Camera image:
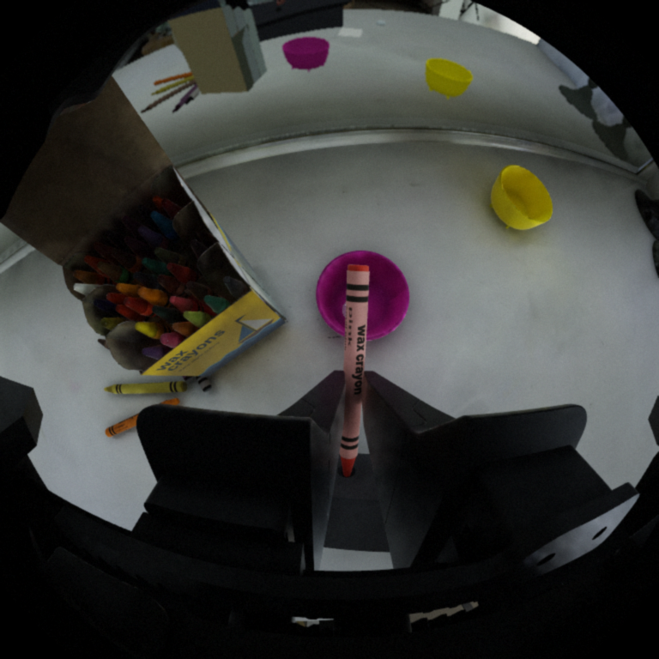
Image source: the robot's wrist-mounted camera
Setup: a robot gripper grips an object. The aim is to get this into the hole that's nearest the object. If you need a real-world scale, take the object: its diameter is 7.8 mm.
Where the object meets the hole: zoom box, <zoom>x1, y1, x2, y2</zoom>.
<zoom>290, 410, 400, 520</zoom>
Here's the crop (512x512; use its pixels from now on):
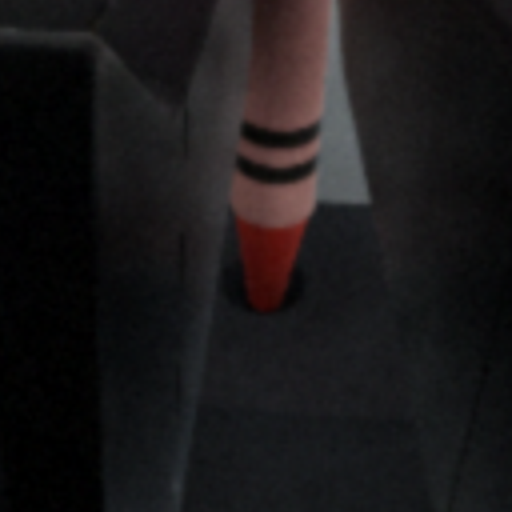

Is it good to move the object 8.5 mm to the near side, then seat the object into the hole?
No. That move goes the wrong way. Tilt the object's rear end 5° to the near side, pivoting on its leading end. Move the object 8.5 mm to the far side. Then slide it straight in.
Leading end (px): (264, 302)
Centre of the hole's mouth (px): (263, 283)
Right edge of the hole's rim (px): (306, 283)
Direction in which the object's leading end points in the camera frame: [-0.02, 0.97, 0.24]
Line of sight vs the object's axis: 47°
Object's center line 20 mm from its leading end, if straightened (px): (269, 157)
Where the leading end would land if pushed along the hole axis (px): (263, 341)
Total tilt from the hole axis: 5°
